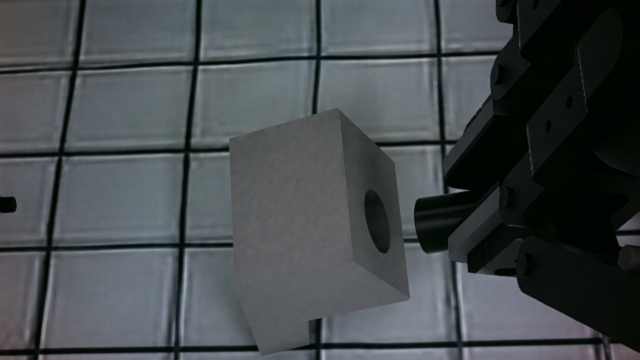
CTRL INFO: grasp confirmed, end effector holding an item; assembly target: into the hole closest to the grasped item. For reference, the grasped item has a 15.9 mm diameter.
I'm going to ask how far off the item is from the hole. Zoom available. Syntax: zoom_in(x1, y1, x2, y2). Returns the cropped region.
zoom_in(350, 140, 530, 320)
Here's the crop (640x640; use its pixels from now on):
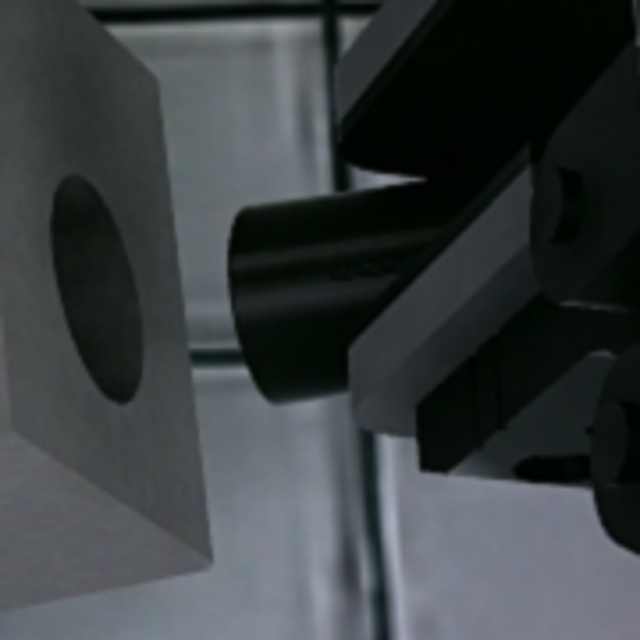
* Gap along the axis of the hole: 12.6 mm
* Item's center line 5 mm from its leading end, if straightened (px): (321, 292)
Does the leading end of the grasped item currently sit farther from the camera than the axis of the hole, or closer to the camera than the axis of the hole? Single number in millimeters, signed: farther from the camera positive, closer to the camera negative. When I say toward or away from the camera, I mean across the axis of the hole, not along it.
0.1
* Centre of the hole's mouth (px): (98, 288)
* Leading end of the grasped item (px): (260, 306)
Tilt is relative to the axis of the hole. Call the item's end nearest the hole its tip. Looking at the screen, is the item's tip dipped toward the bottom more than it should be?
No
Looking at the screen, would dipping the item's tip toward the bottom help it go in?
Yes
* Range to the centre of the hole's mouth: 27.8 cm
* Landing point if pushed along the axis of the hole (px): (111, 340)
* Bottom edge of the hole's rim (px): (125, 404)
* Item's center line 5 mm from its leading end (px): (322, 296)
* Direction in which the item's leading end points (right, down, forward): [-0.91, 0.17, 0.38]
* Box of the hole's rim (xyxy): [50, 173, 143, 404]
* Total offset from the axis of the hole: 4.3 mm
